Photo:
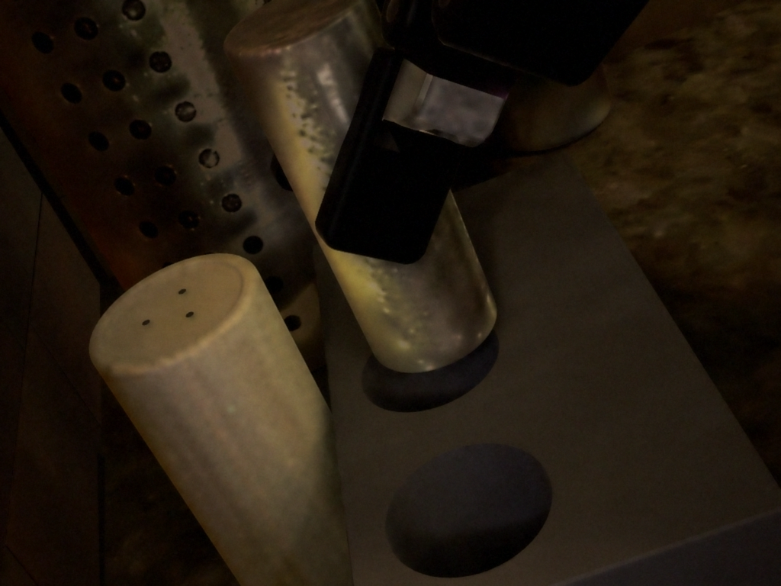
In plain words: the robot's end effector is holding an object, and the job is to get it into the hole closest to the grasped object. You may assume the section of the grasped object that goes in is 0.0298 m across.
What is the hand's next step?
Shift the object 3.9 mm left and 9.3 mm towards the camera. Then push it straight in.
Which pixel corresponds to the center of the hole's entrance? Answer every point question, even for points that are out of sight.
[429, 361]
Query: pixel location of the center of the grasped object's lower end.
[434, 329]
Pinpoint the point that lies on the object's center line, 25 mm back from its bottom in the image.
[395, 241]
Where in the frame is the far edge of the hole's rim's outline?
[413, 323]
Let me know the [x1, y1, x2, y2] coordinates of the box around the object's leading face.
[373, 287, 497, 374]
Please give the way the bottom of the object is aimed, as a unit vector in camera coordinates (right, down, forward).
[0.36, 0.77, 0.54]
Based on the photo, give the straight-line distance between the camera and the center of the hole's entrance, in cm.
23.0 cm
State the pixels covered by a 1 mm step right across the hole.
4.6
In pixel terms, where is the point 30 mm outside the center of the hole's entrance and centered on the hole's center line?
[382, 252]
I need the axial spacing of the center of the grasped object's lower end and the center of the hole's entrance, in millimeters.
0.8
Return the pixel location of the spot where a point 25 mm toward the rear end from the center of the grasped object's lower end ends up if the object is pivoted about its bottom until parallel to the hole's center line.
[398, 240]
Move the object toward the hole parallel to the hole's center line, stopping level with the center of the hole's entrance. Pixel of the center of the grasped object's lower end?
[436, 331]
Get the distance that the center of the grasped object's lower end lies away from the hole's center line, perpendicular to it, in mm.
10.1
